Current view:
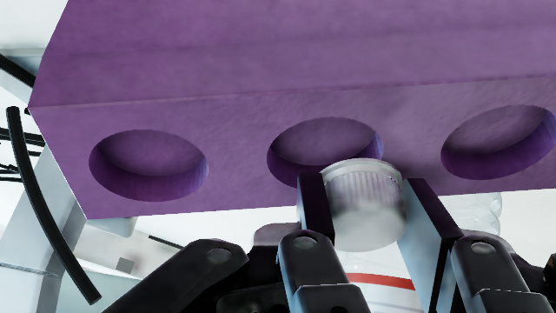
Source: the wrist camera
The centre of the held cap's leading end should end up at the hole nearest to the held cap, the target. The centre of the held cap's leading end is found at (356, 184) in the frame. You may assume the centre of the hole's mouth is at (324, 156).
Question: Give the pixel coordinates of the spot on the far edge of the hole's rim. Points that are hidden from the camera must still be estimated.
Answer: (331, 190)

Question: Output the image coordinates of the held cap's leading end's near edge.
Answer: (352, 157)

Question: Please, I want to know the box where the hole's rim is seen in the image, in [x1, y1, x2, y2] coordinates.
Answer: [266, 116, 383, 191]

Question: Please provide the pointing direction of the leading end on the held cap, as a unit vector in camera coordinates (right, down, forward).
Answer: [-0.03, -0.78, 0.62]

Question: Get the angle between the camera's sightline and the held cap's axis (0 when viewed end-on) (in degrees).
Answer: 55°

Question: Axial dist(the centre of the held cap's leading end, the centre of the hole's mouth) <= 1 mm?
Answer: Yes

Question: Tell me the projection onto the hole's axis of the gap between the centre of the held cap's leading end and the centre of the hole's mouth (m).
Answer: 0.001 m

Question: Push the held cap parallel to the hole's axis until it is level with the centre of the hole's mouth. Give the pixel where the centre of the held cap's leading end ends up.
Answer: (355, 183)

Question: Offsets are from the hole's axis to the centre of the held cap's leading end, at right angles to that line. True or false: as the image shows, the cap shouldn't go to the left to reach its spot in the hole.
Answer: False

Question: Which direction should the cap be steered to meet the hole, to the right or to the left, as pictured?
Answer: It should be steered to the left.

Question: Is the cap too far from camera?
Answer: Yes

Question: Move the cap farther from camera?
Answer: No

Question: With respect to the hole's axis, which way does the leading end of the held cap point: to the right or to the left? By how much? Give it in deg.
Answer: Right, 1°

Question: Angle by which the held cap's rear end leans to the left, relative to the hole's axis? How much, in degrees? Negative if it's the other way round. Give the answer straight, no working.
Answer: 1
